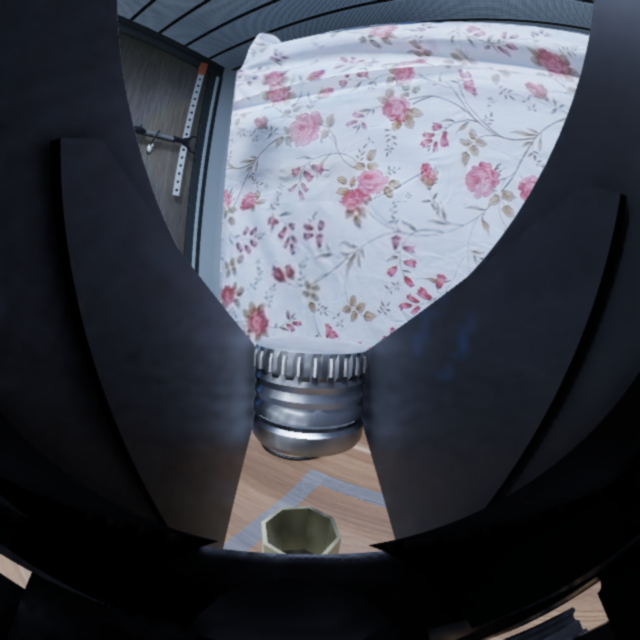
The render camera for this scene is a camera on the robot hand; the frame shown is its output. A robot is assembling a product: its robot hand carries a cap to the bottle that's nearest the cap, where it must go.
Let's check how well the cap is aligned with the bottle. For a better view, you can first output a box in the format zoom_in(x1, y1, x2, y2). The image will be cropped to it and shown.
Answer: zoom_in(140, 310, 470, 640)
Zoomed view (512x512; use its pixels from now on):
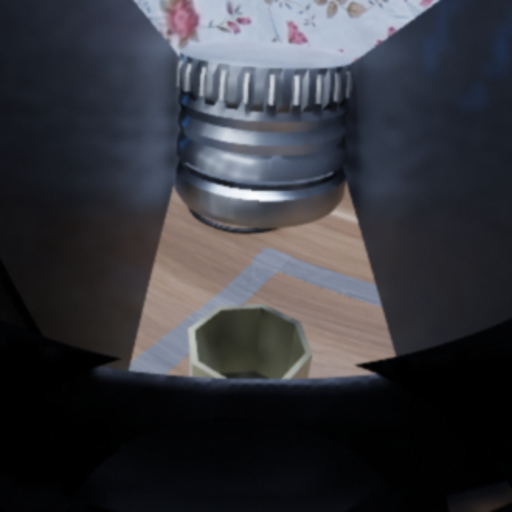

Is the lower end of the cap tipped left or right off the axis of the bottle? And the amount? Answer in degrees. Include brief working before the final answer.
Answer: Lower end at (259, 193)
20 mm back along its center line: (264, 95)
If it were straight, that would be at (266, 99)
The difference has a component of 2.4 px left
At about 5.37 px/mm, that's 2.4 / 5.37 = 0.4 mm
Its tail end leans asin(0.4 / 20) = 1° that way, so its lower end points right
So: 1 degree right

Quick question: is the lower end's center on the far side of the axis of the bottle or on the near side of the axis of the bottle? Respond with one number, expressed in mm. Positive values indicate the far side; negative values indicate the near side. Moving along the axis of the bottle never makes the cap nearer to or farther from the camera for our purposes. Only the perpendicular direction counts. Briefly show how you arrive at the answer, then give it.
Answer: Lower end at (259, 193), bottle at (249, 342)
Gap along the axis ≈ 36.1 mm
Pushed straight on, it lands at (249, 321)
Its miss has a component of 21.7 px to the far side
Scale that way ≈ 2.99 px/mm
Offset = 21.7 / 2.99 = 7.3 mm
So: 7.3

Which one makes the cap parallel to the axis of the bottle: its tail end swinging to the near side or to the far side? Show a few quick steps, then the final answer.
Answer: Lower end at (259, 193)
20 mm back along its center line: (264, 95)
If it were straight, that would be at (266, 99)
The difference has a component of 4.3 px to the far side
At about 1.76 px/mm, that's 4.3 / 1.76 = 2.4 mm
Its tail end leans asin(2.4 / 20) = 7° that way, so its lower end points to the near side
So: near side
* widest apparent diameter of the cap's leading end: 168 px
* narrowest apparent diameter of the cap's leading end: 65 px
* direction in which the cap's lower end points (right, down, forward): [-0.06, 1.00, 0.05]
